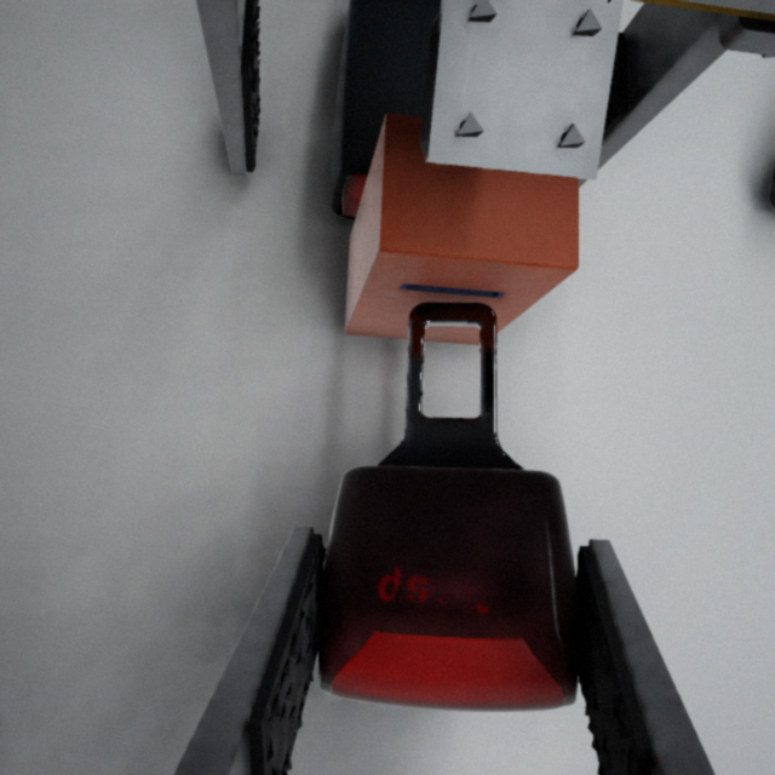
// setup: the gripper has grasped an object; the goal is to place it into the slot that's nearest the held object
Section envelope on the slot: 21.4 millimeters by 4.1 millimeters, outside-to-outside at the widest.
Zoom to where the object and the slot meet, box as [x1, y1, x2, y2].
[140, 120, 620, 600]
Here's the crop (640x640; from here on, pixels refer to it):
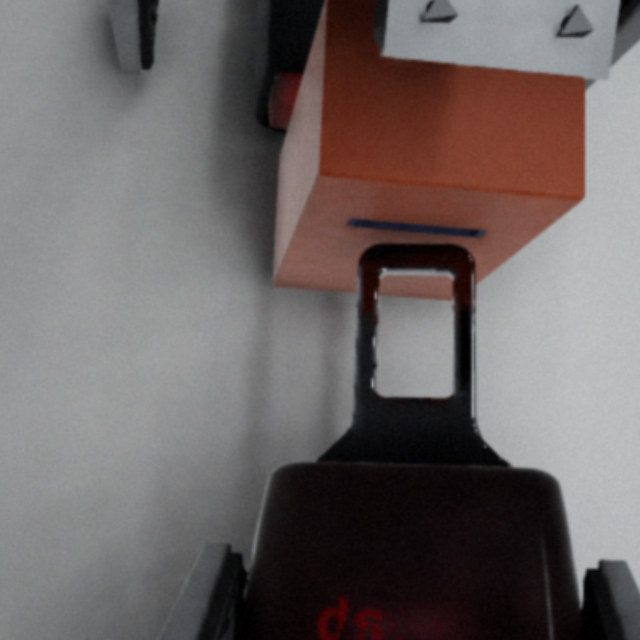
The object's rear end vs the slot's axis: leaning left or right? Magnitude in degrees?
right, 1°
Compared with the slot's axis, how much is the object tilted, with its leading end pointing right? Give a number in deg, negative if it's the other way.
-1
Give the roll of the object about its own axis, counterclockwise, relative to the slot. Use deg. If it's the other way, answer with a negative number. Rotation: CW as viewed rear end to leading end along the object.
13
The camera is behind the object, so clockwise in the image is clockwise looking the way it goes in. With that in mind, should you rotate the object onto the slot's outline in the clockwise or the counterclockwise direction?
Rotate it in the clockwise direction.
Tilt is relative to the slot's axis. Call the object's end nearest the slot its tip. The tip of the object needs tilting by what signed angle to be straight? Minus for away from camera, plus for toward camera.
+9°
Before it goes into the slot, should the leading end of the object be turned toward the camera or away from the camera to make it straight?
toward
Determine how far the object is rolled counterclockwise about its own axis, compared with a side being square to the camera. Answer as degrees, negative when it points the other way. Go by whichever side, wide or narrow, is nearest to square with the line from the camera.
-1
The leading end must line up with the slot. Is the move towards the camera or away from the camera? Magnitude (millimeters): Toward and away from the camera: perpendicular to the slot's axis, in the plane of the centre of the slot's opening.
towards, 4.8 mm
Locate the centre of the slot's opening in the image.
[416, 228]
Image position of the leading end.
[416, 245]
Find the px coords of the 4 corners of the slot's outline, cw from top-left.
[357, 219], [480, 230], [473, 237], [353, 226]
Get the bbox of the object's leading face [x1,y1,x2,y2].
[364, 241, 469, 250]
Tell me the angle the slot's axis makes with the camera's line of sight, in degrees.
72°
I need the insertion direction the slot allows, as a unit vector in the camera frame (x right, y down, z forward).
[0.04, -0.98, 0.17]
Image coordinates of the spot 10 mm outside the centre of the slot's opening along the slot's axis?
[415, 284]
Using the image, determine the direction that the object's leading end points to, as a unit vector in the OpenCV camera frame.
[0.05, -0.94, 0.33]
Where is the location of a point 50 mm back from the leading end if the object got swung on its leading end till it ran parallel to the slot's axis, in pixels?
[408, 534]
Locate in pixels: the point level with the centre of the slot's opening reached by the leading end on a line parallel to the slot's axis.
[417, 236]
